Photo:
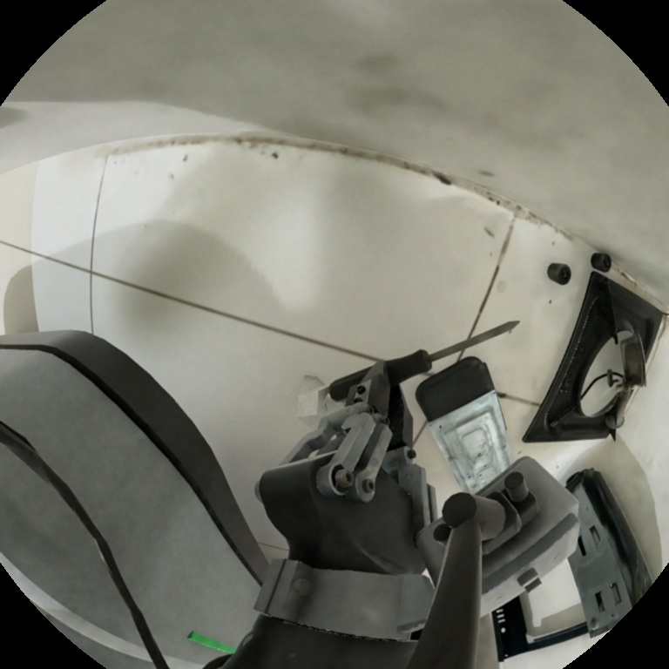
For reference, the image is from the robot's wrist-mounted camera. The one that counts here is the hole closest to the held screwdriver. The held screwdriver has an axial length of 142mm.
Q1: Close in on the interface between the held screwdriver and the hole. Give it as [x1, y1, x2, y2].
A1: [300, 330, 400, 430]
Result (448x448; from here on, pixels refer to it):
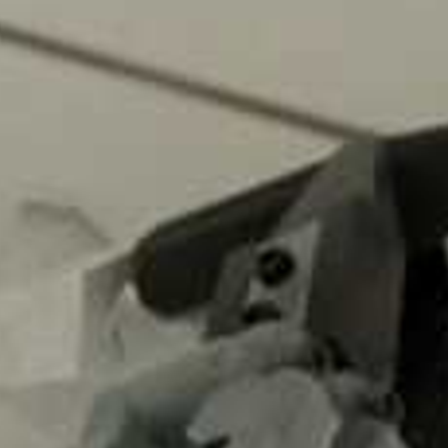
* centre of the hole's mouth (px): [152, 336]
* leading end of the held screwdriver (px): [156, 279]
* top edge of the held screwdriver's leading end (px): [144, 235]
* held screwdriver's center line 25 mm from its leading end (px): [269, 242]
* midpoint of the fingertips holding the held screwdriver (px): [391, 178]
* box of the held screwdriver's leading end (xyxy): [123, 234, 188, 325]
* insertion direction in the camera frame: [-0.63, 0.30, 0.71]
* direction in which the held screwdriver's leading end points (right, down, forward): [-0.73, 0.37, 0.58]
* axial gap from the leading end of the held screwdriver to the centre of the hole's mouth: 2 mm
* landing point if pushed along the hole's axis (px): [148, 281]
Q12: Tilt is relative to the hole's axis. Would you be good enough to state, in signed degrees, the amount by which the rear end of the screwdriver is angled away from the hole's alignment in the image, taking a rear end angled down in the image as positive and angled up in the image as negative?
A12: -4°
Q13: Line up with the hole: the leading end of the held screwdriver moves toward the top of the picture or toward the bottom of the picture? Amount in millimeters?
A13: down, 10 mm
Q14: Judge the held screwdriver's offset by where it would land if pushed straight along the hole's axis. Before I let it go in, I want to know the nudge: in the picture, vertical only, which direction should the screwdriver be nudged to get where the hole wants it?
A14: Down
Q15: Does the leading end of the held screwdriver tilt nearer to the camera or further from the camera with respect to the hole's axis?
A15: nearer
